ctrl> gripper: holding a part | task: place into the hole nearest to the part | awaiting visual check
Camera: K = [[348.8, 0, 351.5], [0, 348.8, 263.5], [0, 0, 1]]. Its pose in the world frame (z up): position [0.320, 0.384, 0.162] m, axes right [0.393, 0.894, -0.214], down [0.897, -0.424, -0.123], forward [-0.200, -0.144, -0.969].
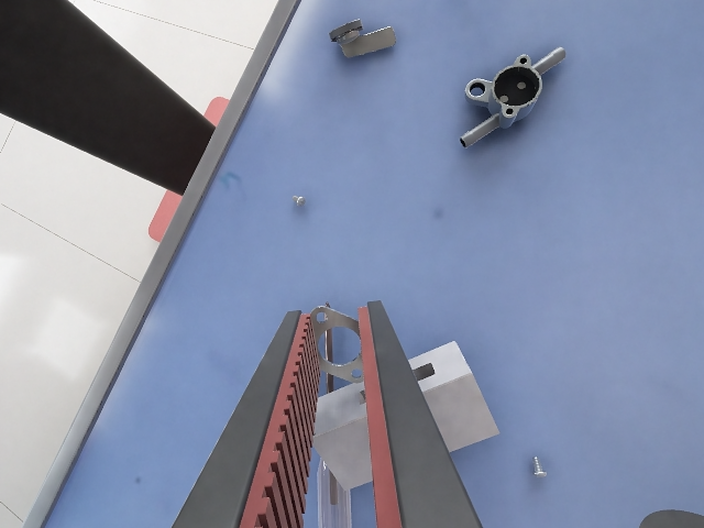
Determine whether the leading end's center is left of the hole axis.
yes
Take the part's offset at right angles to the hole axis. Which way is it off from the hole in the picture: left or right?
Left
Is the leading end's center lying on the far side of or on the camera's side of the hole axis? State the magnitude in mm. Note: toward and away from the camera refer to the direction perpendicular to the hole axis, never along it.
6.3 mm to the far side
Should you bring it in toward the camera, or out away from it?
In toward the camera
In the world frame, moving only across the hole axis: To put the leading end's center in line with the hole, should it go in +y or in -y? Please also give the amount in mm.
10.4 mm +y
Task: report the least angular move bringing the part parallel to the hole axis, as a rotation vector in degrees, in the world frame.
[-1, 3, -2]
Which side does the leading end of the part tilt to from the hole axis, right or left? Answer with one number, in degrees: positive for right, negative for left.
+1
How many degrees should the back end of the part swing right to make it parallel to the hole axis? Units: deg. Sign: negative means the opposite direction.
+1
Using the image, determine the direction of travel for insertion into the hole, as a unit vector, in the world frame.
[0.87, 0.00, -0.50]
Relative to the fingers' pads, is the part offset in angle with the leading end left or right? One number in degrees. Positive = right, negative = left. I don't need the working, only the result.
+22
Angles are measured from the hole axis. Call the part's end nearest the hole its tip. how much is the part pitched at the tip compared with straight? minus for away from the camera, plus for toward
+3°
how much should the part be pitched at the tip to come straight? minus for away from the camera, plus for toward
-3°
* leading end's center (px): [362, 381]
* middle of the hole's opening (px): [395, 383]
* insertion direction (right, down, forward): [0.45, 0.84, 0.31]
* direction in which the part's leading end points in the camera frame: [0.48, 0.84, 0.25]
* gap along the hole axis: 2.9 mm
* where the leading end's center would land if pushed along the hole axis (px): [365, 387]
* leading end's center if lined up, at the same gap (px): [392, 376]
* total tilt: 4°
